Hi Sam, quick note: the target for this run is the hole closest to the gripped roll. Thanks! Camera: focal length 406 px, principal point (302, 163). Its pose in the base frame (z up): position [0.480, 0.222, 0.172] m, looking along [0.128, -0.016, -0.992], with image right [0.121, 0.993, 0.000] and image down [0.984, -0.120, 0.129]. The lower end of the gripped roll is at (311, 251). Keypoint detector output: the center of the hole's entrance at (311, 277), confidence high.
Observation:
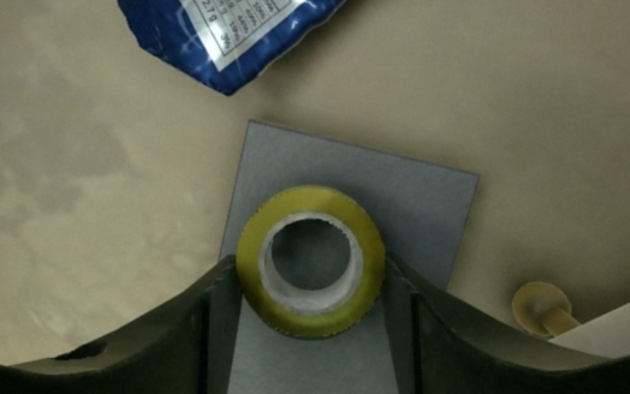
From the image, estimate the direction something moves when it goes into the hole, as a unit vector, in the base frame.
[0.00, 0.00, -1.00]
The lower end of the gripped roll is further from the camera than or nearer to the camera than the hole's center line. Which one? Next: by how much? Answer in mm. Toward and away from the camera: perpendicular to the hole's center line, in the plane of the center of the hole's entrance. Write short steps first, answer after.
Leading end at (311, 251), hole at (311, 277)
Gap along the axis ≈ 9.3 mm
Pushed straight in, it lands at (310, 242)
Its miss has a component of 34.5 px nearer to the camera
Scale that way ≈ 2.46 px/mm
Offset = 34.5 / 2.46 = 14.0 mm
So: nearer, 14.0 mm
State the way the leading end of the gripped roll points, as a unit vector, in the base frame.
[0.11, 0.02, -0.99]
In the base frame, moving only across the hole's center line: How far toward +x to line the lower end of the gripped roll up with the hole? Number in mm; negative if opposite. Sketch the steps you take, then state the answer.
Move to the right ≈ -0.5 mm, along [0.07, 1.00, 0.00]
Move further from the camera ≈ 14.0 mm, along [1.00, -0.07, 0.00]
x: -0.5 × 0.07 + 14.0 × 1.0 = 14.0 mm
So: 14.0
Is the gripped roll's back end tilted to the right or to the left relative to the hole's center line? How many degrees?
left, 1°
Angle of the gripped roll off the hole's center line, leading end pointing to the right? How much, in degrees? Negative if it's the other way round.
1
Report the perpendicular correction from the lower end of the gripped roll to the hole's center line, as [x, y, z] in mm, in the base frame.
[13.9, -1.5, 0.0]
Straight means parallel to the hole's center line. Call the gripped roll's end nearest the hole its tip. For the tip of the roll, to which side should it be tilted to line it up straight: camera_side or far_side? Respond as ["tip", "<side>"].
["tip", "camera_side"]
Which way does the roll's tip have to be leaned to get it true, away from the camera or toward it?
Toward
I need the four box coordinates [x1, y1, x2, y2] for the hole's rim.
[243, 211, 378, 340]
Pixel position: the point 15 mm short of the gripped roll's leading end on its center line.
(310, 262)
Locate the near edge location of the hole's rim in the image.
(307, 211)
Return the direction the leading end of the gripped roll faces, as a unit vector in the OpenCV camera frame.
[0.03, -0.02, 1.00]
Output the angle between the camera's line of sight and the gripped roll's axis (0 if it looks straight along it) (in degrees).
13°
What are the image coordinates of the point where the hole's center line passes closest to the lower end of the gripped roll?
(311, 287)
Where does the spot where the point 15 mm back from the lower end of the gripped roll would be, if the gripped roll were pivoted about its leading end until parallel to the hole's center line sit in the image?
(311, 266)
